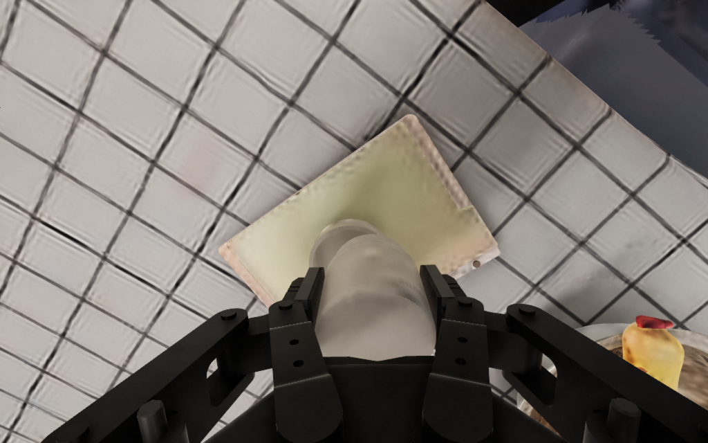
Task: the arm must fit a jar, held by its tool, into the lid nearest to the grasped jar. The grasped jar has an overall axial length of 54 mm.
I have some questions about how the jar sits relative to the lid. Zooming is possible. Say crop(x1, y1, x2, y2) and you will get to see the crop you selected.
crop(250, 200, 460, 410)
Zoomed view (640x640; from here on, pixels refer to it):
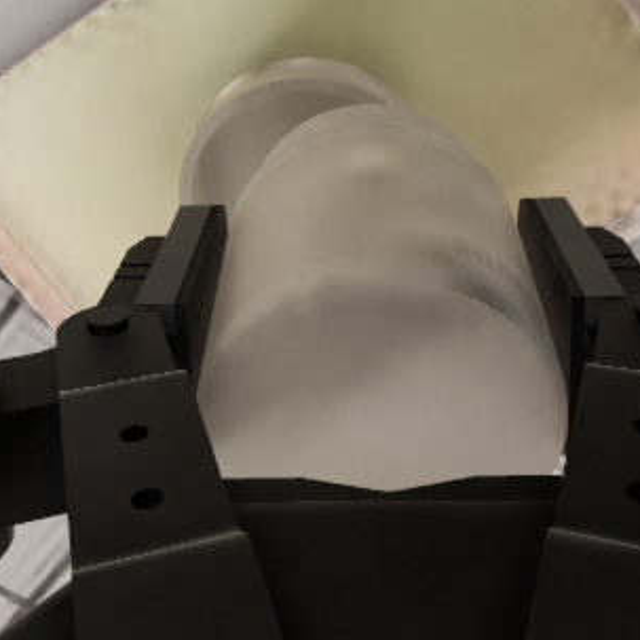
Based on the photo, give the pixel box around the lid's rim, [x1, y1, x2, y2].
[191, 90, 423, 301]
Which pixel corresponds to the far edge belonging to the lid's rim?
(306, 302)
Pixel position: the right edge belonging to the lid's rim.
(424, 201)
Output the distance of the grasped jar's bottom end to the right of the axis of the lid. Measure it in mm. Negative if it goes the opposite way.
11
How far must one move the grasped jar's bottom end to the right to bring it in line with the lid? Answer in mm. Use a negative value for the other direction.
-11
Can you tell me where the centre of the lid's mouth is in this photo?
(306, 200)
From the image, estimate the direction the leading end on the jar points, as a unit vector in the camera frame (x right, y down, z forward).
[0.02, -0.38, 0.92]
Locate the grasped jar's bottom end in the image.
(370, 211)
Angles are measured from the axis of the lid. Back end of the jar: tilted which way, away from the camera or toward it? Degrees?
Away from the camera, 5°
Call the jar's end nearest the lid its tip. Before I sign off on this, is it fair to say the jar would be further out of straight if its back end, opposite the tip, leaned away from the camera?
Yes
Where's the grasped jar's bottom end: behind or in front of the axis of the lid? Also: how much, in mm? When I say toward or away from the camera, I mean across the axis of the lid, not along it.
In front, 1 mm
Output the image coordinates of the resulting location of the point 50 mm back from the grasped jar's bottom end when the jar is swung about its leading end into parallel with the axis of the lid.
(380, 388)
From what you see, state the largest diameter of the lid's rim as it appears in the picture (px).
234 px
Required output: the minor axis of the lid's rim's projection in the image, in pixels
210 px
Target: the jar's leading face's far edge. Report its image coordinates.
(367, 309)
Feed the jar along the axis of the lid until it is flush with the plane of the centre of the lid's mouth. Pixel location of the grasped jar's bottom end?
(369, 197)
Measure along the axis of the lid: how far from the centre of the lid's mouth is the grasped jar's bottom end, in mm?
6 mm
